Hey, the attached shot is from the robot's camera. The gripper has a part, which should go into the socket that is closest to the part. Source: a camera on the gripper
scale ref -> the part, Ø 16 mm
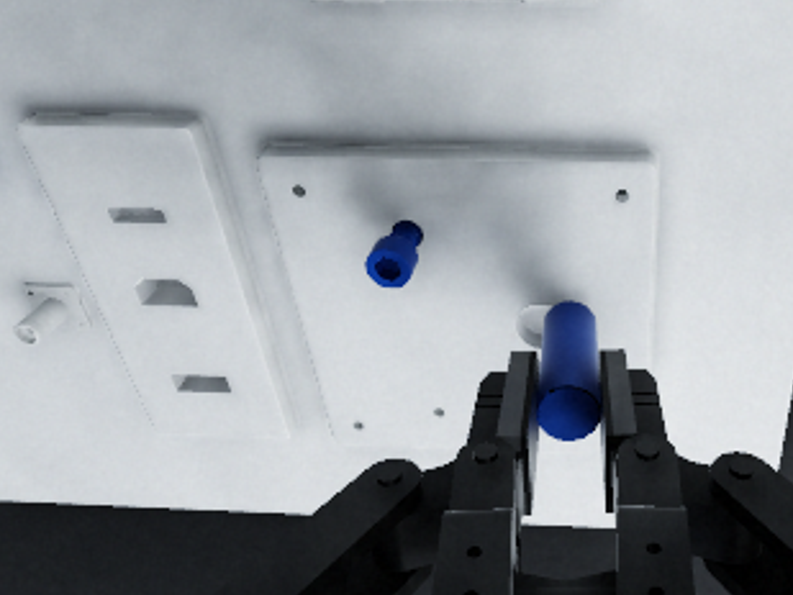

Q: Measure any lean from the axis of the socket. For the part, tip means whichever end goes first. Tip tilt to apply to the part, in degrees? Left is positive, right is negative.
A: -3°
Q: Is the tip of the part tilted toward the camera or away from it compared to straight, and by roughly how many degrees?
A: Away from the camera, 11°
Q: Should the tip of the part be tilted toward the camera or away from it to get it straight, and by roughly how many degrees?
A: Toward the camera, 11°
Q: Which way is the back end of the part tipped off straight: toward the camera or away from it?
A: The back end is tipped toward the camera.
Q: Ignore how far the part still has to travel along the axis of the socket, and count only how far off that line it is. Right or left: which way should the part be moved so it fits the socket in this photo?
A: left
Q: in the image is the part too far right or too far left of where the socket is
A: too far right
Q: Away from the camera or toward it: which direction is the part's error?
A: Toward the camera.
